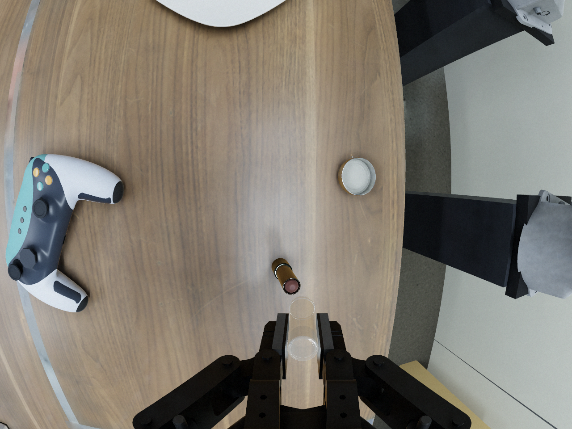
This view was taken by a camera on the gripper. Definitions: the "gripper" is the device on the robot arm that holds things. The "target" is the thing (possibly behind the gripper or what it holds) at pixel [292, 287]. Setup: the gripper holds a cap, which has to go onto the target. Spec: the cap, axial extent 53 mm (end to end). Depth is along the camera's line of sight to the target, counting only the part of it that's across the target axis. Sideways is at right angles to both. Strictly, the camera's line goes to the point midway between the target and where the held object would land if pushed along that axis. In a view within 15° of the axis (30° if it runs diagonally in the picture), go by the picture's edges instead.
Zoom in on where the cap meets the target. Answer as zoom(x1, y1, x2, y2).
zoom(250, 250, 350, 350)
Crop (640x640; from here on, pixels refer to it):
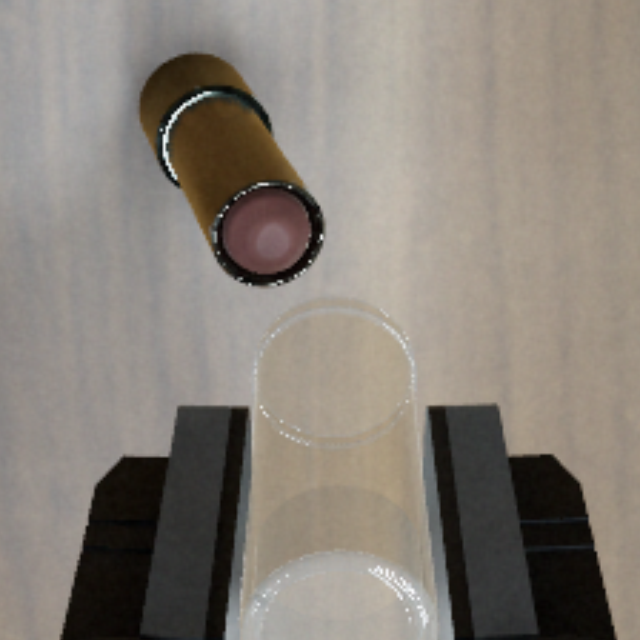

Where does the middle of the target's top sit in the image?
(273, 243)

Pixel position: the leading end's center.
(333, 367)

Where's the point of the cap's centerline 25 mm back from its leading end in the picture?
(336, 479)

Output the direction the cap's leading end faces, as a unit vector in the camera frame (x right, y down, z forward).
[0.04, -0.14, 0.99]

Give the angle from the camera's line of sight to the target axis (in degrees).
24

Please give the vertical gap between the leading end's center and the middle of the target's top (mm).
32.0

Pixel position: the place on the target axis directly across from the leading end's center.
(333, 343)

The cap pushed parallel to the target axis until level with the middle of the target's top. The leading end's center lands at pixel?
(274, 264)

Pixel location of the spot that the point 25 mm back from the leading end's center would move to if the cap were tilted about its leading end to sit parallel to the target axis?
(393, 469)

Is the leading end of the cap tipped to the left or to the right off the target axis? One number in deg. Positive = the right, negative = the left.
12

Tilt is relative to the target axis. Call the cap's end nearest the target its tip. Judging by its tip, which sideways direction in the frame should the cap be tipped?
Left

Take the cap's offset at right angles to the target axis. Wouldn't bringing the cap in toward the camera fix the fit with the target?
Yes

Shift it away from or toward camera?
Toward
